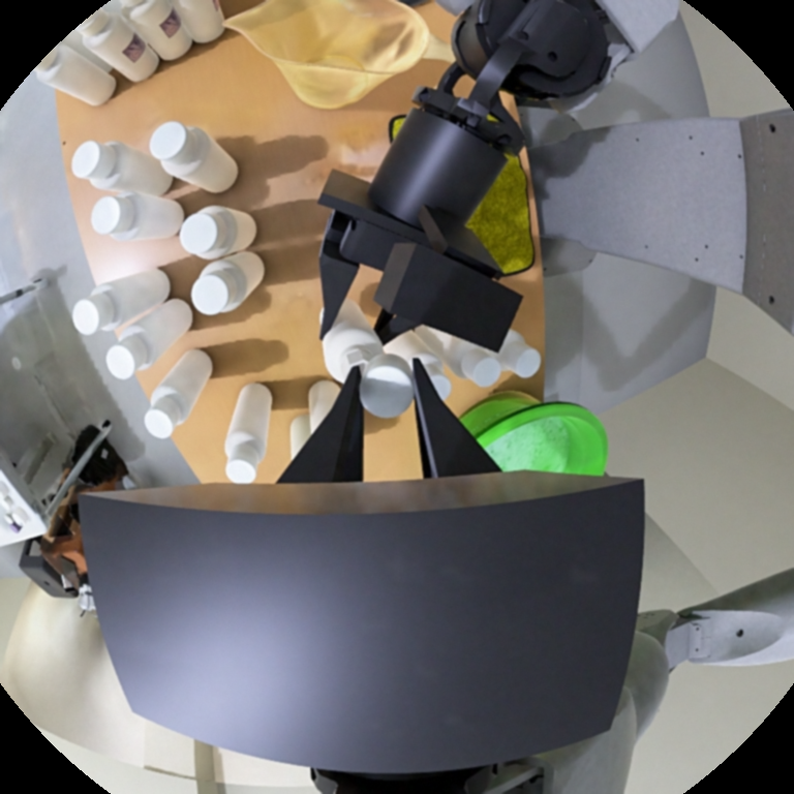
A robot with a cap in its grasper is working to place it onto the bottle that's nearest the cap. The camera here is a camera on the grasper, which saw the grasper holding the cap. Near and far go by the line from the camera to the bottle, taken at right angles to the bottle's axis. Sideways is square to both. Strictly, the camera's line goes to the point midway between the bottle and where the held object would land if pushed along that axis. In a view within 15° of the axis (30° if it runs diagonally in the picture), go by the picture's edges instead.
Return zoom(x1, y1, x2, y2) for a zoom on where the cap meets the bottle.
zoom(310, 300, 450, 440)
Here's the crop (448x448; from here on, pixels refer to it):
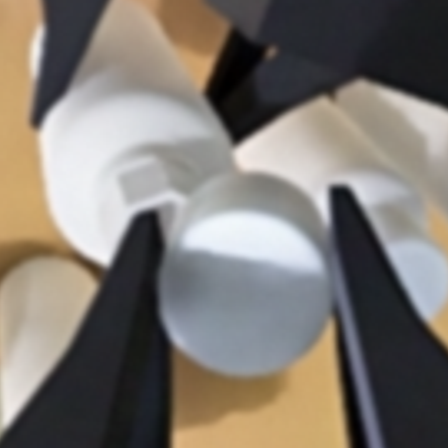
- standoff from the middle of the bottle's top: 9 mm
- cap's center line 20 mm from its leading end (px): [246, 291]
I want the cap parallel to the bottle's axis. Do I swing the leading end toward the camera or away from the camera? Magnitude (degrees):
toward, 11.8°
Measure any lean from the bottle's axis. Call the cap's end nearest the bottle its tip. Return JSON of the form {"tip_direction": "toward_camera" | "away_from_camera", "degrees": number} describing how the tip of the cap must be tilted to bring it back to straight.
{"tip_direction": "toward_camera", "degrees": 11.8}
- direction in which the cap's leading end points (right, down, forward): [0.00, -0.37, 0.93]
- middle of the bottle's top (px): [167, 247]
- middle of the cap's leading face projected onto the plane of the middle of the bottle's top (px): [237, 224]
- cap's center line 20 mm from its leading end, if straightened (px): [281, 304]
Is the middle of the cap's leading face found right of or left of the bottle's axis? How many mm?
right, 12 mm
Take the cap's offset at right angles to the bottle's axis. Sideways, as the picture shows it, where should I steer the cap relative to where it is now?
Further left
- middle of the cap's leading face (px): [250, 246]
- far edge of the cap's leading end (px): [278, 316]
